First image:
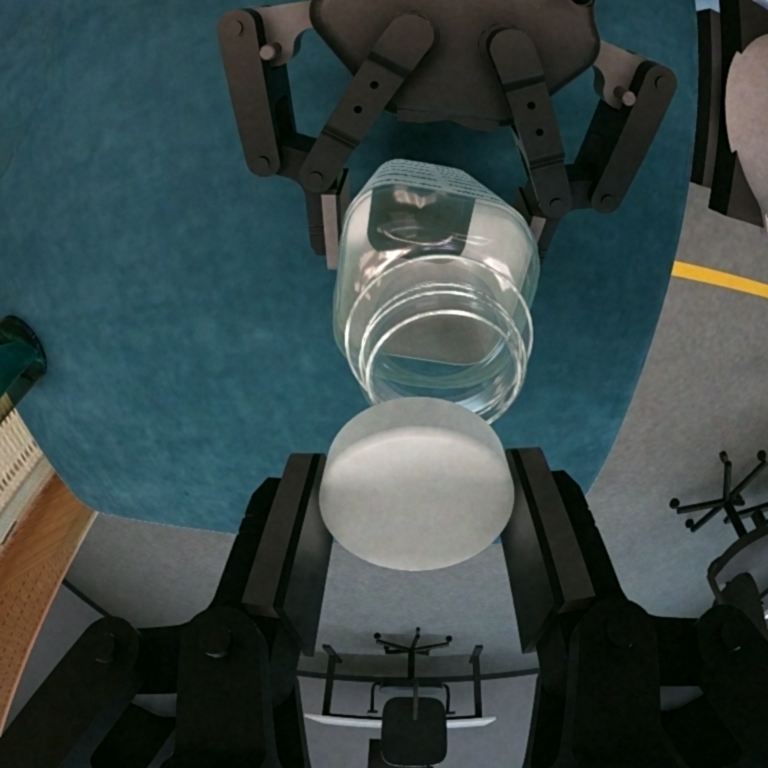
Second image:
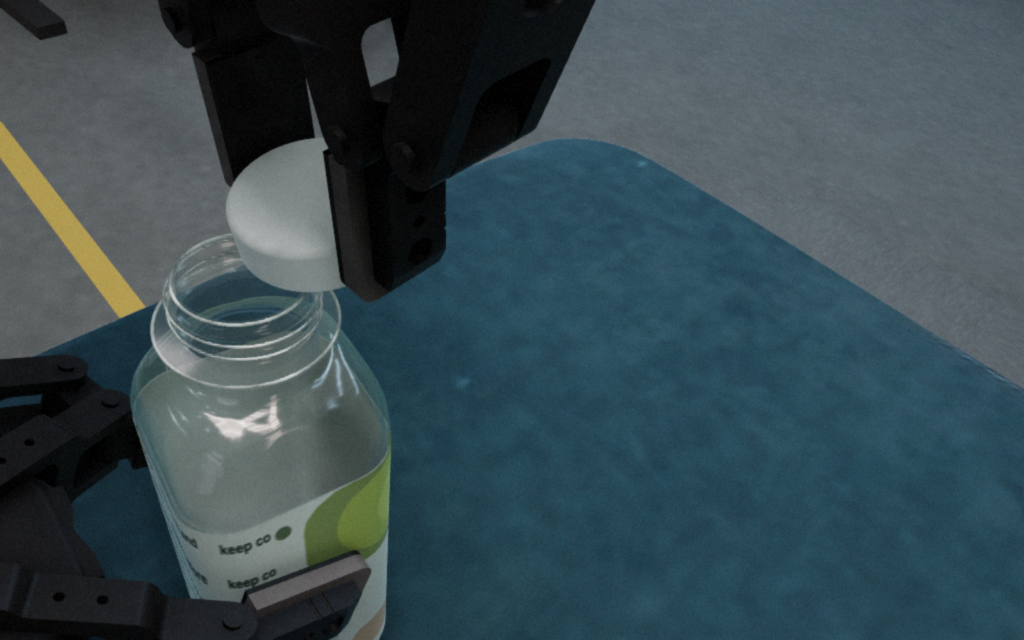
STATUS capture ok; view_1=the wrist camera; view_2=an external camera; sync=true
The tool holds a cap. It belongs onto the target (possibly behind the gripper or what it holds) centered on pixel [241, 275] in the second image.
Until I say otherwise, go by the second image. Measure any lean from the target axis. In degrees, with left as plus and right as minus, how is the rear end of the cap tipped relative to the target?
+9°

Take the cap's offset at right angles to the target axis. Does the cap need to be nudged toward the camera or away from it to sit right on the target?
Toward it

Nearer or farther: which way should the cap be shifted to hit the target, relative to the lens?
Nearer

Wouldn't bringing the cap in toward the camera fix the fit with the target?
Yes

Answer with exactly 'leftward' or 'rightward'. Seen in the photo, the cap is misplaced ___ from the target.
rightward

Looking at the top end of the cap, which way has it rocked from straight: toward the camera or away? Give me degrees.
Toward the camera, 5°
